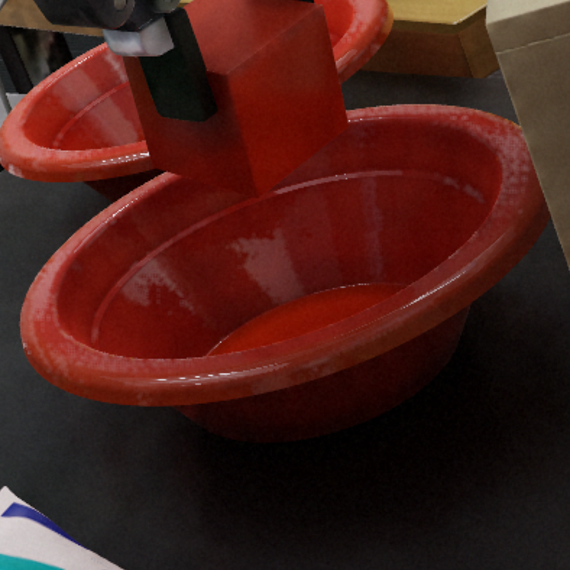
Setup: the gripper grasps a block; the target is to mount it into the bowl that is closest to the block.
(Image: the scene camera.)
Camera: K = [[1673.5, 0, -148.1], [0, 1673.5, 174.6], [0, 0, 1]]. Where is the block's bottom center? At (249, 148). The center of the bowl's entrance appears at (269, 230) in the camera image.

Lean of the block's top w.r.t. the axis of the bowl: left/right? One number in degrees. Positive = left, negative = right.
-6

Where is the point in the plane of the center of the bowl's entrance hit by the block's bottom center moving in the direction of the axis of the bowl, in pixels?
(271, 205)

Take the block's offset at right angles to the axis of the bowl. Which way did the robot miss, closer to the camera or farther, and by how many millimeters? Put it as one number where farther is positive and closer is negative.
+18.8 mm

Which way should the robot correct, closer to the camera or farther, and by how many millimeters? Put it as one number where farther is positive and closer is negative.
-18.8 mm

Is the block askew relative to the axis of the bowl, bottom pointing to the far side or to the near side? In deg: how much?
far side, 9°

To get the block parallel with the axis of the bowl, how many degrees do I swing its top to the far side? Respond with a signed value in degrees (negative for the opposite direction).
9

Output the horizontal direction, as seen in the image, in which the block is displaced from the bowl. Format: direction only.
right

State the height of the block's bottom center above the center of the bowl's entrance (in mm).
21.9 mm

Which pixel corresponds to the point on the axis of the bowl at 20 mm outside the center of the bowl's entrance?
(248, 177)

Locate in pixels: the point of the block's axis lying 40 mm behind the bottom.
(223, 43)

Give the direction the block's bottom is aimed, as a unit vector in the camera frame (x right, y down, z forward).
[0.32, 0.83, 0.46]

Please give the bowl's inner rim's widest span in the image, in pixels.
464 px

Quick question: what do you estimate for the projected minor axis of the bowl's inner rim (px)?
194 px
